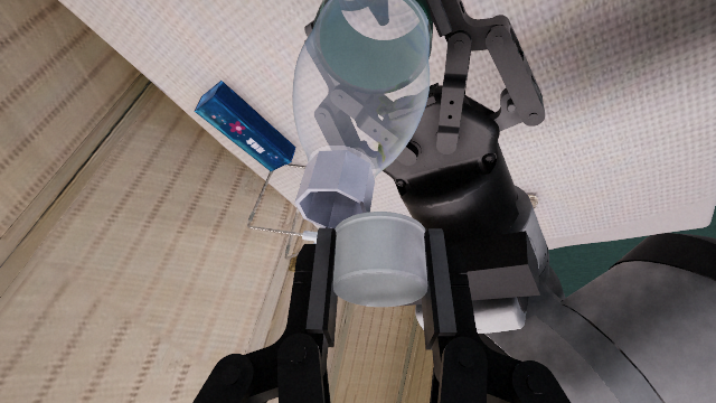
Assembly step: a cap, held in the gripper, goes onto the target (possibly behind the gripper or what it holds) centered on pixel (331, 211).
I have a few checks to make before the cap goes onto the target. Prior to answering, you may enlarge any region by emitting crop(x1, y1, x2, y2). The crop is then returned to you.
crop(260, 70, 530, 340)
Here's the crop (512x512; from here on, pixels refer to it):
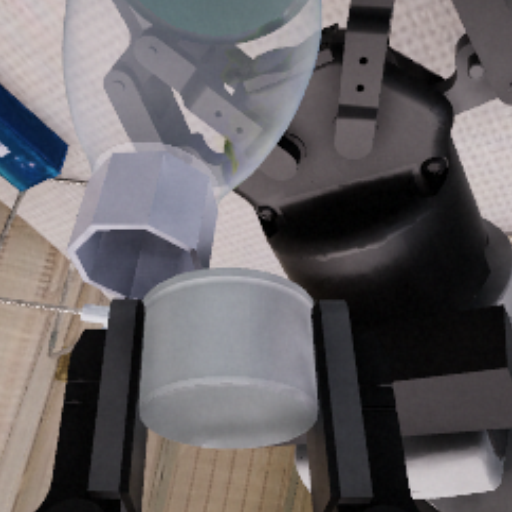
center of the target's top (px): (136, 267)
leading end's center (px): (227, 314)
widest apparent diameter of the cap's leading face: 176 px
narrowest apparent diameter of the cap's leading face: 86 px
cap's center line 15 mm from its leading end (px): (227, 386)
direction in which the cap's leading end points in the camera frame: [0.03, -0.82, 0.56]
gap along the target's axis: 2.6 mm
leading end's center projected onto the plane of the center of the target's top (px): (228, 302)

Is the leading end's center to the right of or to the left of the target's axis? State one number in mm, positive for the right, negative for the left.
18.8

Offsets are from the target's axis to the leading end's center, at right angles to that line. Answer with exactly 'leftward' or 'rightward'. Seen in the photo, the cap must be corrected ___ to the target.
leftward

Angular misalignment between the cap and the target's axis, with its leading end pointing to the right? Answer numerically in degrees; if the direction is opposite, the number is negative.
-7.4

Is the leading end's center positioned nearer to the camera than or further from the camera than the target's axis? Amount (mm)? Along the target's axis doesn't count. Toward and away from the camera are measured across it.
6.5 mm further

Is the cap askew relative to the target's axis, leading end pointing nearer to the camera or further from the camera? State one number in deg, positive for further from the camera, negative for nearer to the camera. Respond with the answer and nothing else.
-0.5
